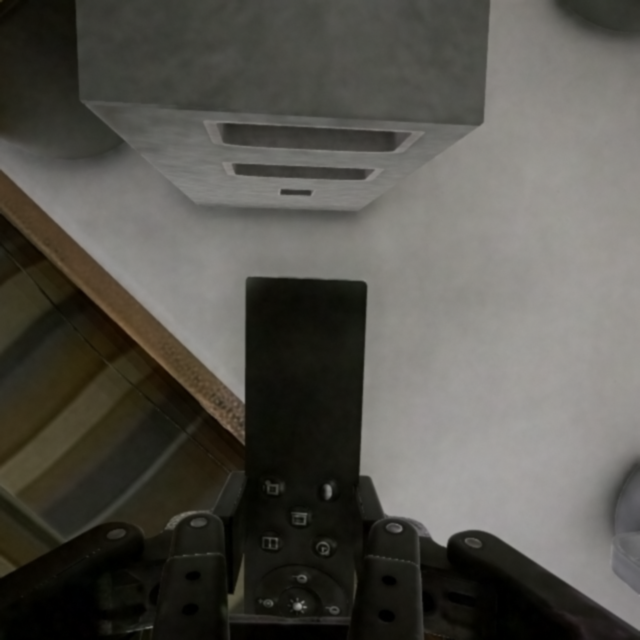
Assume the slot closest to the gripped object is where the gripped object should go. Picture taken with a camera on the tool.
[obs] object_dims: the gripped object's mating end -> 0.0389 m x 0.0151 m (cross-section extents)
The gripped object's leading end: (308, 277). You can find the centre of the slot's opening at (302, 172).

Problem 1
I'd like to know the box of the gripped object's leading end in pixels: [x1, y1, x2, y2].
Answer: [245, 274, 367, 281]
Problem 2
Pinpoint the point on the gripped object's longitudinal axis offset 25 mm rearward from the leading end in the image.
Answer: (306, 351)
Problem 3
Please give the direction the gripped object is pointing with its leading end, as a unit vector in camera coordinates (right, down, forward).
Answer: [0.03, -0.99, -0.14]
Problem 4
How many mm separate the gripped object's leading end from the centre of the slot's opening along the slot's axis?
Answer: 31 mm
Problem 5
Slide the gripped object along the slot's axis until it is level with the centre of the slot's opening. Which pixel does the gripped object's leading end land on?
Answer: (309, 180)
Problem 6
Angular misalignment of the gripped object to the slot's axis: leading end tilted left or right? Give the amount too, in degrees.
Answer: 1 deg right
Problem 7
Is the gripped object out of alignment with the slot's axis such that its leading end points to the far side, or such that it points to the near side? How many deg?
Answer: 2 deg to the near side
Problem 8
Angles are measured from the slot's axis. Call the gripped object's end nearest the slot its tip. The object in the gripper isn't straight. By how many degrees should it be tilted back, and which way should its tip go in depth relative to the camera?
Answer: 2°, tip away from the camera
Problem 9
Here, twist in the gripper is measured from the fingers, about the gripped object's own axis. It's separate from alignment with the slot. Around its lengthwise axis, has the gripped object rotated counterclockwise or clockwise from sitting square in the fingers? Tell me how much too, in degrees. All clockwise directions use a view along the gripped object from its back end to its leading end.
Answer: 6 deg counterclockwise
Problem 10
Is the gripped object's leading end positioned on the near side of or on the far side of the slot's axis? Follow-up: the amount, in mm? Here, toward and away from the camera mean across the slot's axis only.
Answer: 11 mm to the far side
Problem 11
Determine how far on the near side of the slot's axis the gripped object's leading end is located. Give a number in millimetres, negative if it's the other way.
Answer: -11
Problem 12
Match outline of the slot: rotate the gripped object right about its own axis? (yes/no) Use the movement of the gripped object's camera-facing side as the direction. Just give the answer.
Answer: yes
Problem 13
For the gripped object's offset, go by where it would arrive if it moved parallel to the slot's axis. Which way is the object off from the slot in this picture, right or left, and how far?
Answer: Right, 2 mm
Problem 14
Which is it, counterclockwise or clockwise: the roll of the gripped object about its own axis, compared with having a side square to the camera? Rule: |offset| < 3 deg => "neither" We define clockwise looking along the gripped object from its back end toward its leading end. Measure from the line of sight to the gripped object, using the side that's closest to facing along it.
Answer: counterclockwise
